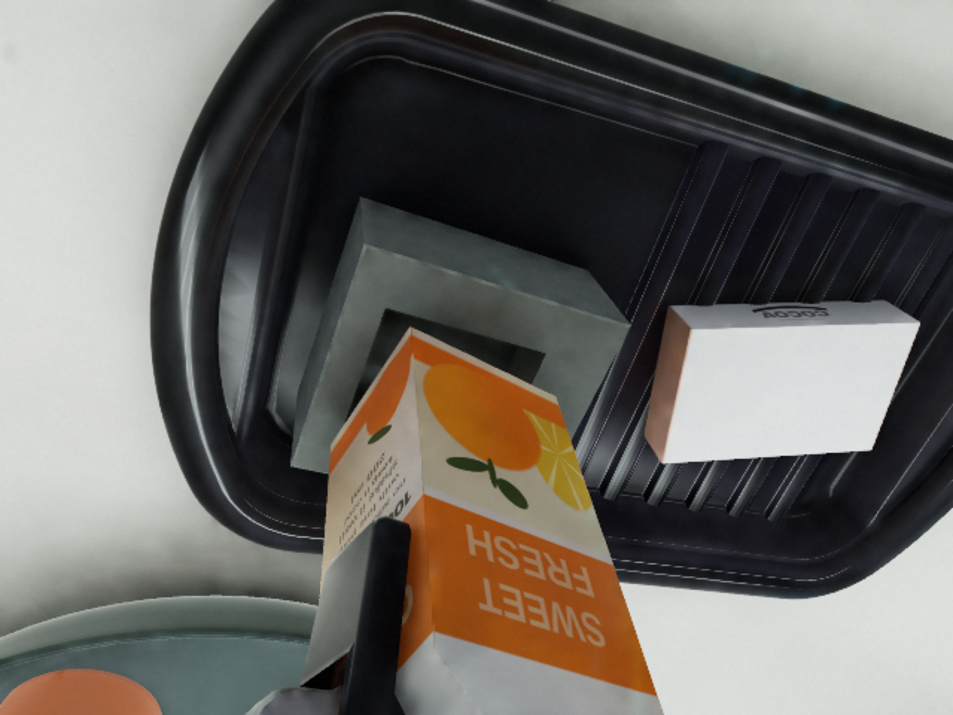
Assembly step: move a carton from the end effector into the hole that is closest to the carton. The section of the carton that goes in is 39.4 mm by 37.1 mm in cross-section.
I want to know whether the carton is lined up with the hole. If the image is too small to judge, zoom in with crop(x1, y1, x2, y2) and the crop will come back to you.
crop(240, 165, 790, 715)
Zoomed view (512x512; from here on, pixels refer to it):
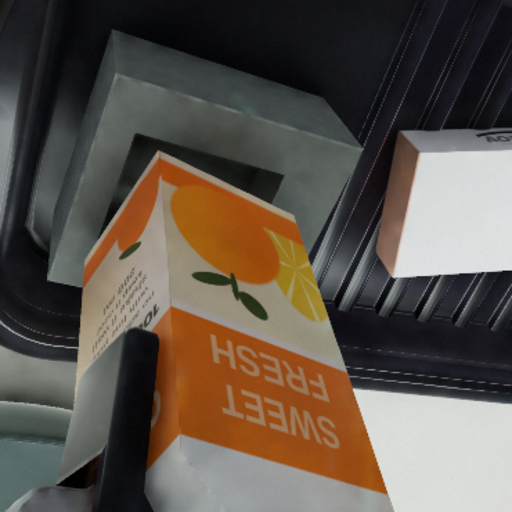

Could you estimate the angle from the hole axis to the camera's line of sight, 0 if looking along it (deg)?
33.0°

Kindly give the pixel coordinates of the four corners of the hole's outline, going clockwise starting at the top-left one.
(135, 132), (285, 175), (230, 290), (89, 260)

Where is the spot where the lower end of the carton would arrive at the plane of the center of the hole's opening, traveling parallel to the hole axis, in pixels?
(185, 219)

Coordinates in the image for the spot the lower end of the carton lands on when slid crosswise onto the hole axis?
(191, 235)

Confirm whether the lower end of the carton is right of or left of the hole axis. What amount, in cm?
Left, 0.05 cm

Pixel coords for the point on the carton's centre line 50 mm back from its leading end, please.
(210, 405)

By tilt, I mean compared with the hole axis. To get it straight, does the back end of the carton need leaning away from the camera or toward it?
Toward the camera

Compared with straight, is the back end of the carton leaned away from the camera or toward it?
Away from the camera

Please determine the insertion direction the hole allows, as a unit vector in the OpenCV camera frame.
[-0.16, -0.48, 0.86]

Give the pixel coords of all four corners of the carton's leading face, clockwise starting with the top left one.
(158, 149), (294, 215), (214, 311), (83, 260)

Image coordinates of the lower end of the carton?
(189, 237)

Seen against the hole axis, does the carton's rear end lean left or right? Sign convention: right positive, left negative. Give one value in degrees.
-3.4

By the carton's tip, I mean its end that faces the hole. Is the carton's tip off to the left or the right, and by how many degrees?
The right, 3.4°

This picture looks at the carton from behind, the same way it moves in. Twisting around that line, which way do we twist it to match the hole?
Counterclockwise.

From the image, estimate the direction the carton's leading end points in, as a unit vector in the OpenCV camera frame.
[-0.12, -0.56, 0.82]

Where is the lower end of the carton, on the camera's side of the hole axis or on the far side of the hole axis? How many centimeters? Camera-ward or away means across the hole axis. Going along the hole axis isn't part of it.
Far side, 0.05 cm

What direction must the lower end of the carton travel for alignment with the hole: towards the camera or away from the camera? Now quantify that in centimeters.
Towards, 0.05 cm

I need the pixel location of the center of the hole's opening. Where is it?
(186, 217)
